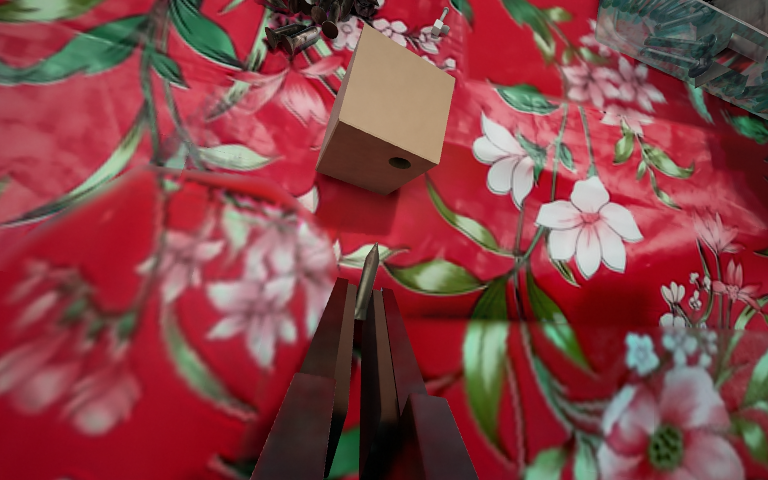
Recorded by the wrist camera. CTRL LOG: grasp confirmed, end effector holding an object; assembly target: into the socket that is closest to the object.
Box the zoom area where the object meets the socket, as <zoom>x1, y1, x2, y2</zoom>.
<zoom>250, 120, 490, 360</zoom>
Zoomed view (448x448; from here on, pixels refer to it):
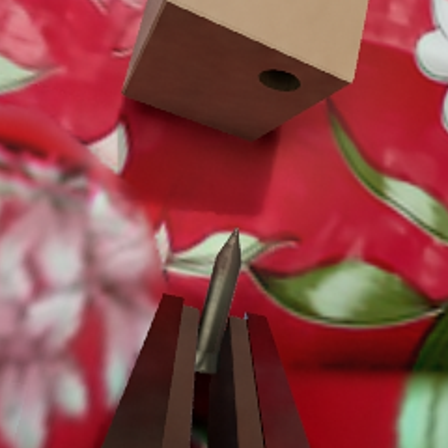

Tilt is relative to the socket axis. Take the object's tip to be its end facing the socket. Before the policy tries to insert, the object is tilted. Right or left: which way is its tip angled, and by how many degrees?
Right, 1.8 degrees

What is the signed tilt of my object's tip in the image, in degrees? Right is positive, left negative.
1.8°

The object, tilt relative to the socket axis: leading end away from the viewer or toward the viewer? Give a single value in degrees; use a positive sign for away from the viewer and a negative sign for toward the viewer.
-12.7

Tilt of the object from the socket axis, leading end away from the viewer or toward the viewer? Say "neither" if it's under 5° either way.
Toward
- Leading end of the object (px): (237, 228)
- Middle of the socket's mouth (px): (279, 80)
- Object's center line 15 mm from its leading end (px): (215, 312)
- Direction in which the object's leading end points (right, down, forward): [0.25, -0.97, -0.05]
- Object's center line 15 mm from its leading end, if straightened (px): (217, 316)
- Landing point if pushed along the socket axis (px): (270, 79)
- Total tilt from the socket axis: 12.8°
